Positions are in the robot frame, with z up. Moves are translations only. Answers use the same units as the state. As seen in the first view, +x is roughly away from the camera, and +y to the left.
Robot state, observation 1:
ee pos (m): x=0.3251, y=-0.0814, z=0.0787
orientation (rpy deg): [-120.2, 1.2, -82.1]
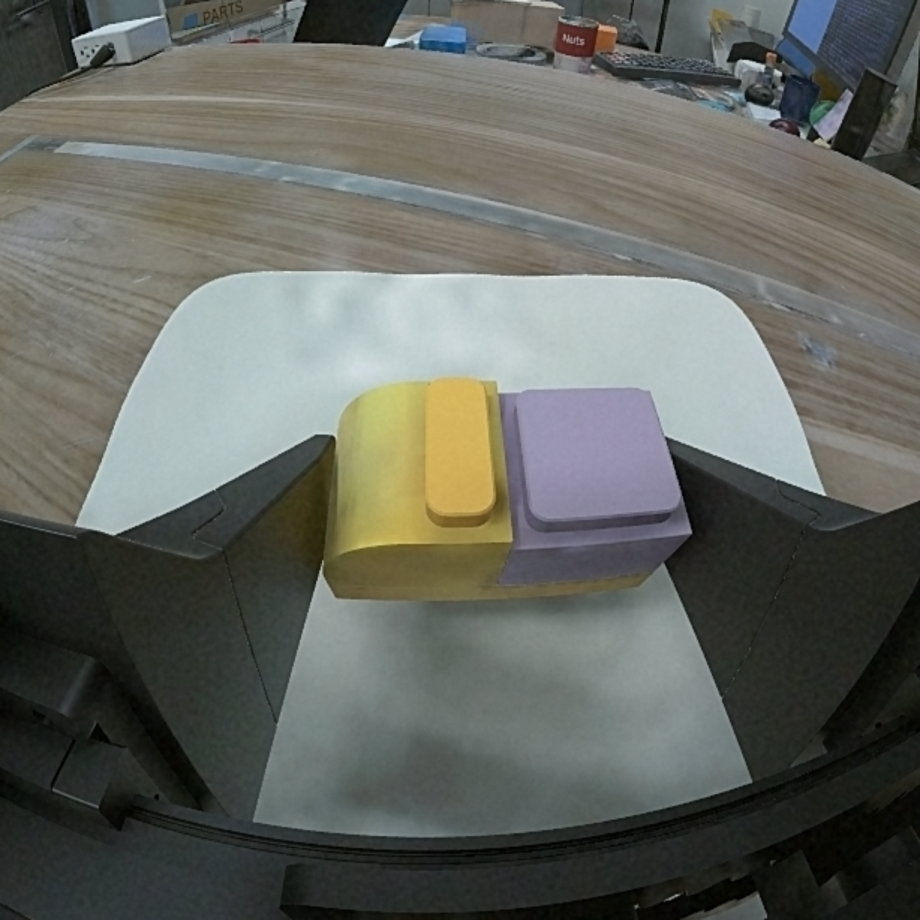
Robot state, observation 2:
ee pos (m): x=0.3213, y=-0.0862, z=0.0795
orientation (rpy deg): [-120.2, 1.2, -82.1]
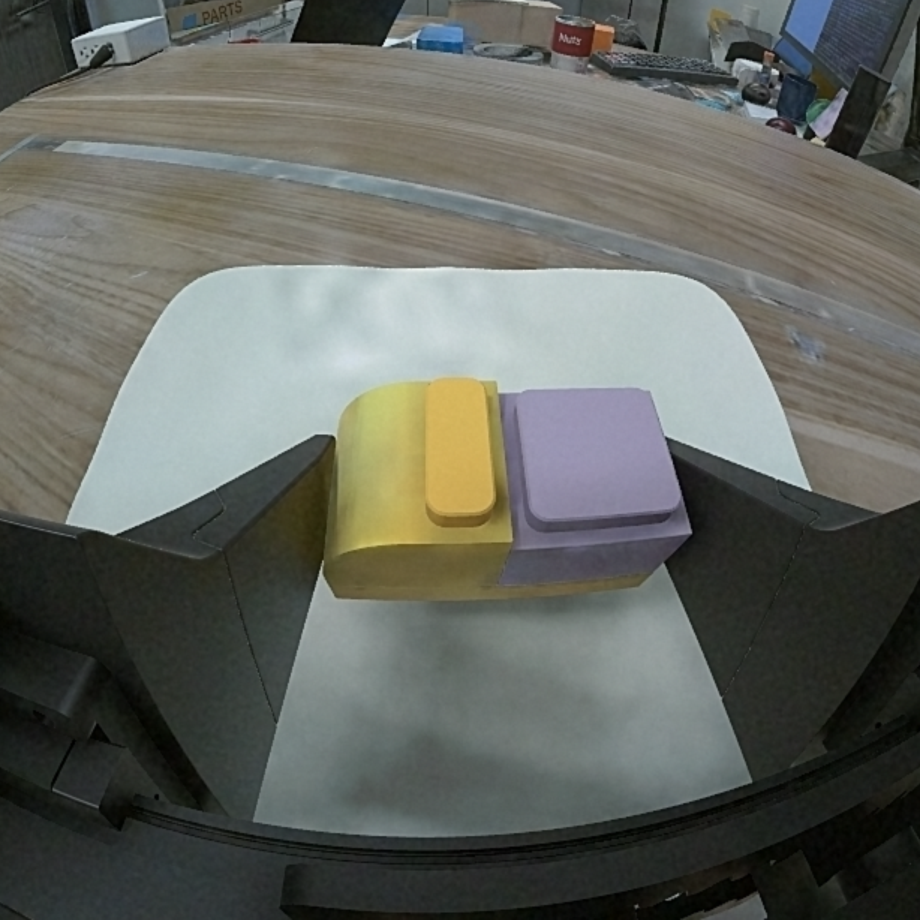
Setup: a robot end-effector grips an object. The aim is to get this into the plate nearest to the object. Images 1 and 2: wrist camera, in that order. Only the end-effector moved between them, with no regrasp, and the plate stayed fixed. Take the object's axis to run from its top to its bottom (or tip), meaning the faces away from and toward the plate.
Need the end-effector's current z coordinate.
0.0795 m

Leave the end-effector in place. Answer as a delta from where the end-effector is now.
x=0.0000, y=0.0000, z=0.0000
